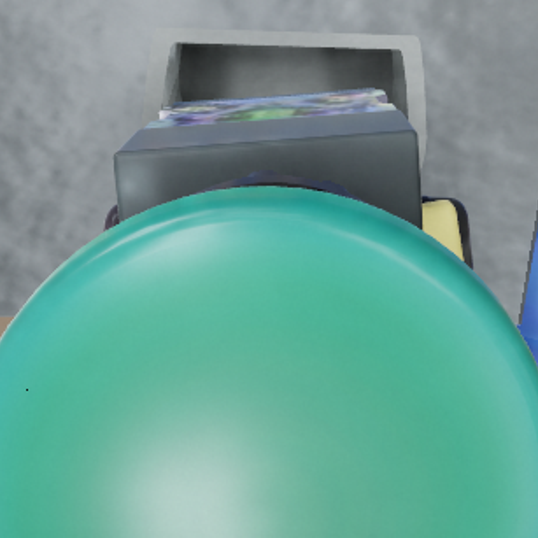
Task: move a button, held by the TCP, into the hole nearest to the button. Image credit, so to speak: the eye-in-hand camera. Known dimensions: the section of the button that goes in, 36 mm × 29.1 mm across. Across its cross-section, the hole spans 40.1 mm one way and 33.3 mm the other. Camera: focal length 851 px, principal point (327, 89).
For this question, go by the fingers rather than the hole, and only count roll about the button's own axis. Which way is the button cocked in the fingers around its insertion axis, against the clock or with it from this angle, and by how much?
Against the clock, 4°

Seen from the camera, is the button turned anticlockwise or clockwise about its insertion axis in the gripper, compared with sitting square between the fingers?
Anticlockwise

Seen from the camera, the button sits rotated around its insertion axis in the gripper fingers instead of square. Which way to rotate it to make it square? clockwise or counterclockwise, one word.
clockwise

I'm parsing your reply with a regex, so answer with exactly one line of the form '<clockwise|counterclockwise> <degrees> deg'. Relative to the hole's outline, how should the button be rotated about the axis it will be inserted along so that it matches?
clockwise 6 deg

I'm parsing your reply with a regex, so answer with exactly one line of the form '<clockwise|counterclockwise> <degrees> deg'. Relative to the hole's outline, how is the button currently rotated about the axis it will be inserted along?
counterclockwise 6 deg

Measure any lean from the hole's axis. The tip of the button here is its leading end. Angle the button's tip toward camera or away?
toward

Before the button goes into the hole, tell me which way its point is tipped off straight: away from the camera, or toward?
Away

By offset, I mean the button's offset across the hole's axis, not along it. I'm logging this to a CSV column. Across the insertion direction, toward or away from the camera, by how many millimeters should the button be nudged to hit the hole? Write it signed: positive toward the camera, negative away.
2.0

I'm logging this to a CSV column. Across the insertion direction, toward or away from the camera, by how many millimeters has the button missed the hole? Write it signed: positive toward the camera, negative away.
-2.0
